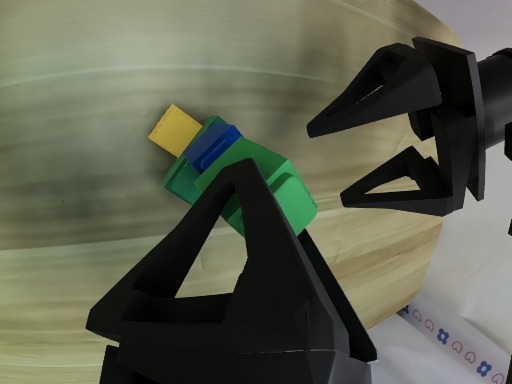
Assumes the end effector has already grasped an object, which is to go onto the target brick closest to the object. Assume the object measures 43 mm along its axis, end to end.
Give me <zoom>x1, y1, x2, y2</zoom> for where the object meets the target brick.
<zoom>150, 60, 310, 220</zoom>
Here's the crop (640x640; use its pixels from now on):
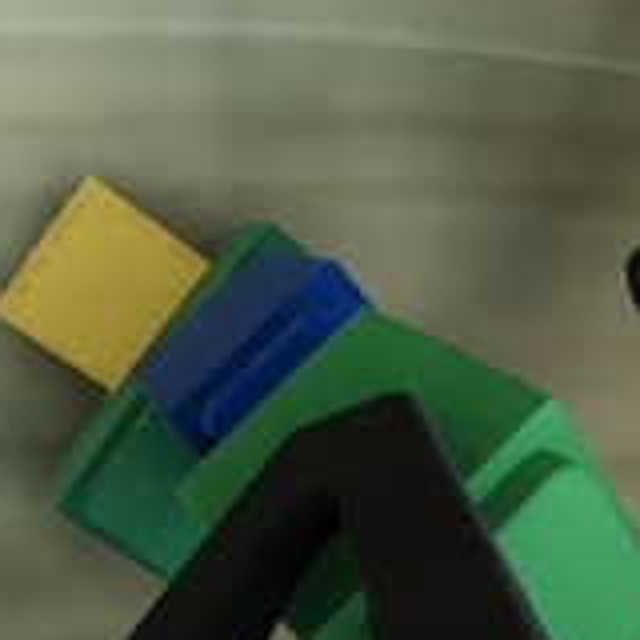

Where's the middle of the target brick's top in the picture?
[333, 424]

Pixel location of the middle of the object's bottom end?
[341, 475]

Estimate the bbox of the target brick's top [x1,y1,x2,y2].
[197, 286, 457, 555]

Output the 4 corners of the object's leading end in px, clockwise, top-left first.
[171, 486], [362, 301], [487, 466], [323, 630]

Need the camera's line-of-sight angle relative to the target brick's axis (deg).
22 degrees

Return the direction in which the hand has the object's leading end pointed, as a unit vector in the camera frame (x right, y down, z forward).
[-0.50, -0.40, 0.77]

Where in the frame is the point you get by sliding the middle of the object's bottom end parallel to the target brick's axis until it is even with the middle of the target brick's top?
[313, 454]

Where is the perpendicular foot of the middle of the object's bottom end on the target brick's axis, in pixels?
[362, 442]

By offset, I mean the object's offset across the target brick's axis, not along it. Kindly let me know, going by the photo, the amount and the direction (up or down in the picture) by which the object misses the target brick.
Down, 4 mm

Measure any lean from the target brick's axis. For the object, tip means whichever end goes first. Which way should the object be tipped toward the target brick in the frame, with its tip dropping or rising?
dropping

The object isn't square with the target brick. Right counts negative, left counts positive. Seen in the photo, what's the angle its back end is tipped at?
-7°

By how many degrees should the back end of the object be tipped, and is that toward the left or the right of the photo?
7°, toward the left.

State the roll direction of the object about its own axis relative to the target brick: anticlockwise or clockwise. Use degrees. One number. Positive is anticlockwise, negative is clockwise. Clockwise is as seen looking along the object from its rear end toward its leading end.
0

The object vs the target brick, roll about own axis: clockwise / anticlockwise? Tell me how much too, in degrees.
0 degrees

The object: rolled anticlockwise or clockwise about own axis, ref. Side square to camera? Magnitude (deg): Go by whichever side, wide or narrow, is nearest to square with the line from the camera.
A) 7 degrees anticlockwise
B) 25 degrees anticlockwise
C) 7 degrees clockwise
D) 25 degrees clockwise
C

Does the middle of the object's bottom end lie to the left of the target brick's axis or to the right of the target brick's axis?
Left
